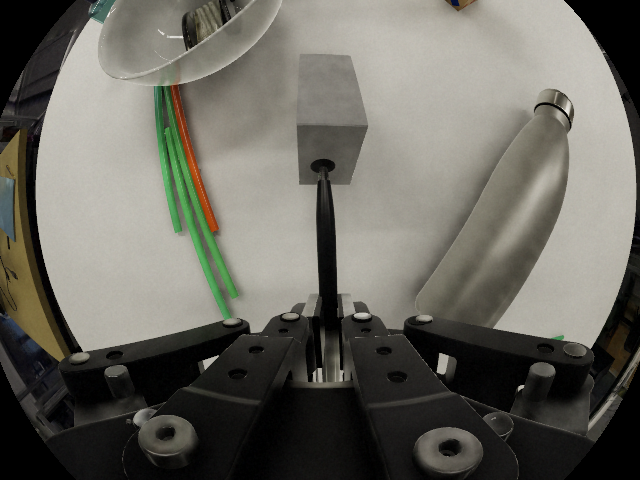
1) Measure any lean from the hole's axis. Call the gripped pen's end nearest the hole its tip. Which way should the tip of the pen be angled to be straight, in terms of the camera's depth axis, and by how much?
Away from the camera, 21°
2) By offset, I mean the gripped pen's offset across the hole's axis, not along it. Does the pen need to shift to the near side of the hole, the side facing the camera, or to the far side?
far
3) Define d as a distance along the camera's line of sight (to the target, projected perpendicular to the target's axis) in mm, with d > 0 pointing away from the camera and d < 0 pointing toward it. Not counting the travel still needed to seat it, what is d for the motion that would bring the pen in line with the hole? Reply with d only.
4.0
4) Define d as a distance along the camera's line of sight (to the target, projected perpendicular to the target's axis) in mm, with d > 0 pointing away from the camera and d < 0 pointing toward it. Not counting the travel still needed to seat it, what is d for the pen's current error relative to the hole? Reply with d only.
-4.0
